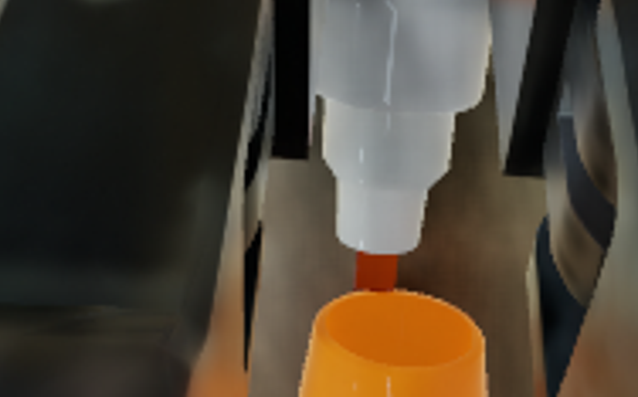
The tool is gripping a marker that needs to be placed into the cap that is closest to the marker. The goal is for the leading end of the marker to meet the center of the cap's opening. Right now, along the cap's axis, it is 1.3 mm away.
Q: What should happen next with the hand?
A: Shift the marker 2.7 mm to the right and 1.9 mm toward the viewer. Then push it straight in.
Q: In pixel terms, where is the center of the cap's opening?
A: (399, 327)
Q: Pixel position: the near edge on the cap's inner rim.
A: (397, 366)
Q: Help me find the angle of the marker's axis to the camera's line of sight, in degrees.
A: 65.3
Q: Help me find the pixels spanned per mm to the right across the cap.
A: 11.5
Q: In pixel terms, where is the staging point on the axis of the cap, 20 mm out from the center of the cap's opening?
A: (420, 101)
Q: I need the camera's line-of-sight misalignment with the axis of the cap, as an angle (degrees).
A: 63.6
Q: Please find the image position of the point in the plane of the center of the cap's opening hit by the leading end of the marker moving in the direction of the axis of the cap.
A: (370, 313)
